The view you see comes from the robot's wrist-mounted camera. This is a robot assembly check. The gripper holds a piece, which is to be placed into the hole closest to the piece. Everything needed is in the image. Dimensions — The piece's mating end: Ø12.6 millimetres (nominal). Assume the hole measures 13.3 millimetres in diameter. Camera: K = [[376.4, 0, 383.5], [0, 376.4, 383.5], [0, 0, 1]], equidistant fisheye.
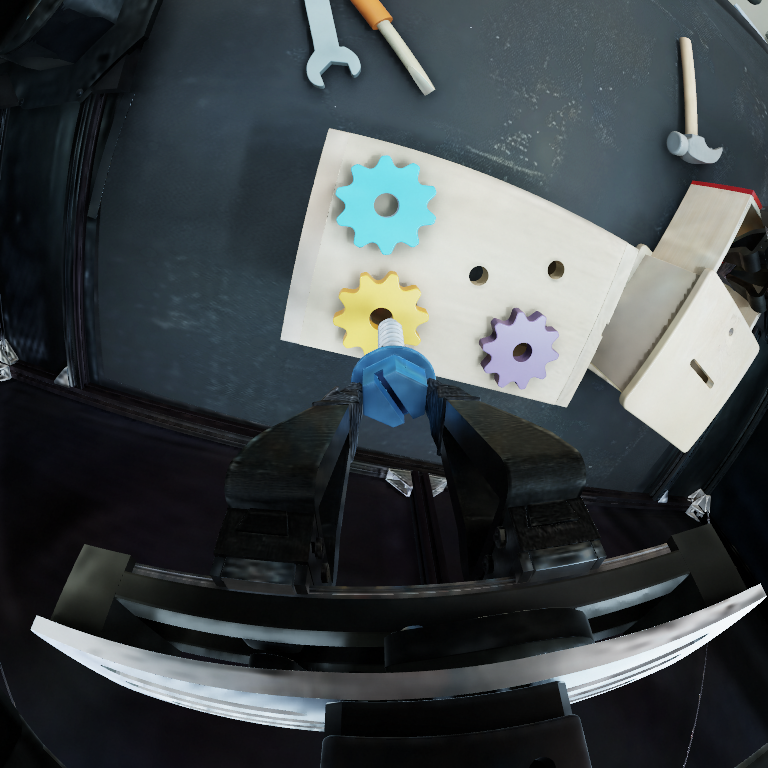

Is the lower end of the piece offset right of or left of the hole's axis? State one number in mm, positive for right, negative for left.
+3.3
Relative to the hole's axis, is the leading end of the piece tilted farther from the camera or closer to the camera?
Closer
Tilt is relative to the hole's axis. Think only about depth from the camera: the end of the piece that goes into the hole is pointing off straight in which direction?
Toward the camera
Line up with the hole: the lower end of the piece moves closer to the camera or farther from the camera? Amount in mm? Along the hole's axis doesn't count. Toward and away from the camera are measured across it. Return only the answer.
1.7 mm farther
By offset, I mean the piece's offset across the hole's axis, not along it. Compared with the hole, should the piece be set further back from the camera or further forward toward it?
Further back
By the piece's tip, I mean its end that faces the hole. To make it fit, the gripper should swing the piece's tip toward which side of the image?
Left
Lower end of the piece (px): x=388, y=327
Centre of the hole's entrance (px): x=381, y=319
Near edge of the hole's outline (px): x=379, y=307
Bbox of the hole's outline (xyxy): [369, 307, 393, 330]
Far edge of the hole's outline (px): x=382, y=330
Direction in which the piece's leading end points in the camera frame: [-0.02, -0.59, 0.81]
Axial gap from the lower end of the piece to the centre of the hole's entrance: 19.5 mm
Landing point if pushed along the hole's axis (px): x=386, y=315
